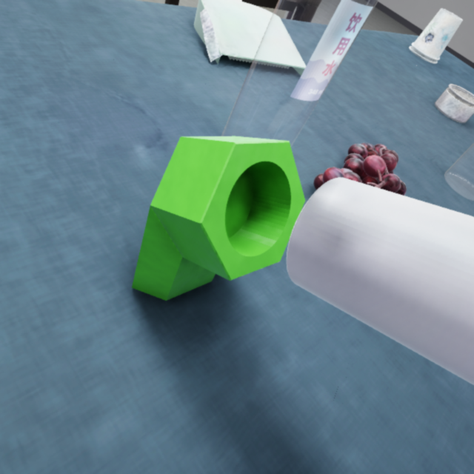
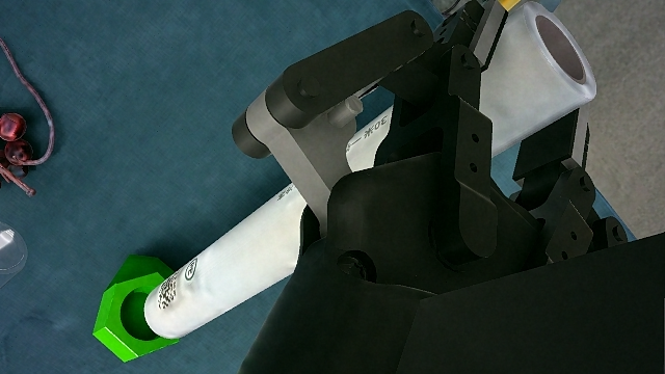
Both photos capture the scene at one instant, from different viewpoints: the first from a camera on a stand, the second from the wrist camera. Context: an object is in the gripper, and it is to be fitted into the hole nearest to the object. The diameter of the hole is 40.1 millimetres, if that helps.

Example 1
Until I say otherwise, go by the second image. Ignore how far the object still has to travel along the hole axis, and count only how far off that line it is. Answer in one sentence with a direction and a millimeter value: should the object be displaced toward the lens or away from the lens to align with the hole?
It should be displaced 2.2 mm toward the lens.

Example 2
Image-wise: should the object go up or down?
Up

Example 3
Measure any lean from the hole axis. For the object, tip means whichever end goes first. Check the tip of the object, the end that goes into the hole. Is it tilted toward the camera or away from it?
Toward the camera

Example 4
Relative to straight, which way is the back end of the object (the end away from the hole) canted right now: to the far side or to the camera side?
Far side

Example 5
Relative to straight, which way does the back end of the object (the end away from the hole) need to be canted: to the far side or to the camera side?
Camera side

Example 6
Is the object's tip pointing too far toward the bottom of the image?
Yes
